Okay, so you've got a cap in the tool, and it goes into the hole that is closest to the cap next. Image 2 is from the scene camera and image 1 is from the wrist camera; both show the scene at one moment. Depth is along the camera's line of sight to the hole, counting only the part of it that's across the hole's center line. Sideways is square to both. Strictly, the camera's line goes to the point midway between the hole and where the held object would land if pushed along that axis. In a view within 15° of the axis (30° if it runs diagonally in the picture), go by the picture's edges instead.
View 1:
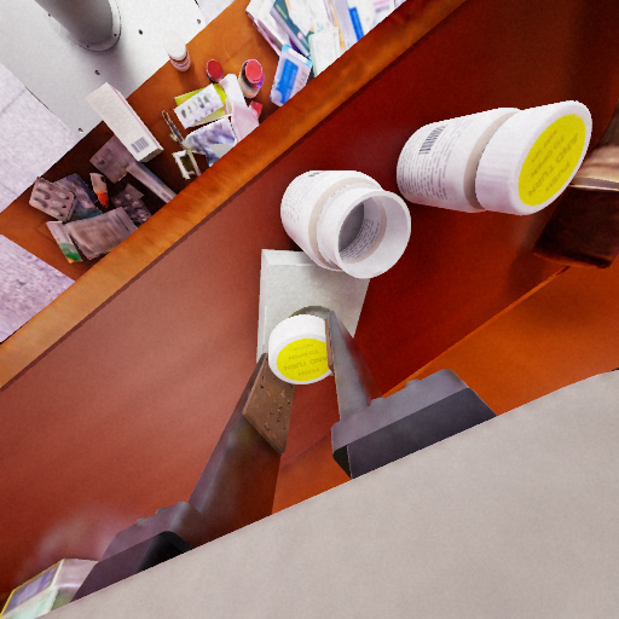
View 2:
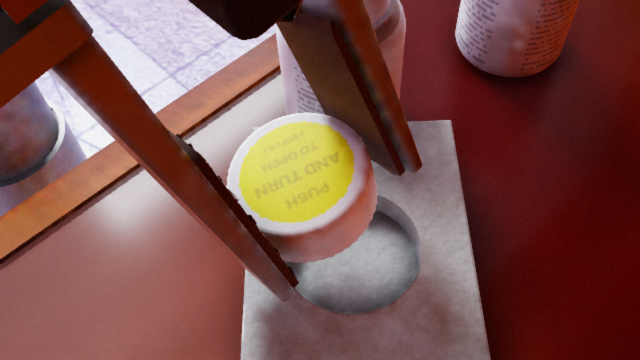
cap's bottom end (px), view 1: (302, 342)
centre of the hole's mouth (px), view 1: (310, 332)
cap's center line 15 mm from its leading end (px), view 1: (305, 361)
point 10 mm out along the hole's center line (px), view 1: (315, 341)
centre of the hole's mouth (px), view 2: (351, 248)
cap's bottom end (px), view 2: (308, 199)
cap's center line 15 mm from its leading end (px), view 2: (295, 170)
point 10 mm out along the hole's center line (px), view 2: (351, 230)
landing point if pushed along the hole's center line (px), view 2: (312, 231)
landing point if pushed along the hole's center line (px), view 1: (294, 325)

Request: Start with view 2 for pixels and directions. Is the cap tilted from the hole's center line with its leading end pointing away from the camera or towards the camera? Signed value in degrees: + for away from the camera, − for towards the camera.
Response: +3

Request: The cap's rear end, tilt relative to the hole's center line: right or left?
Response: left

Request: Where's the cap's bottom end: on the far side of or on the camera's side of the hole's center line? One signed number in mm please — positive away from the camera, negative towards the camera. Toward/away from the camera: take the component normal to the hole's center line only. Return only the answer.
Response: +6

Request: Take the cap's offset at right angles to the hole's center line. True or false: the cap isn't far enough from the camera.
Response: False

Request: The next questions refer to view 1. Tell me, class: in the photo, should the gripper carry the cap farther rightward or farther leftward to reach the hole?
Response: It should carry it farther rightward.

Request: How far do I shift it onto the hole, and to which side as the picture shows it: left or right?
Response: 7 mm to the right
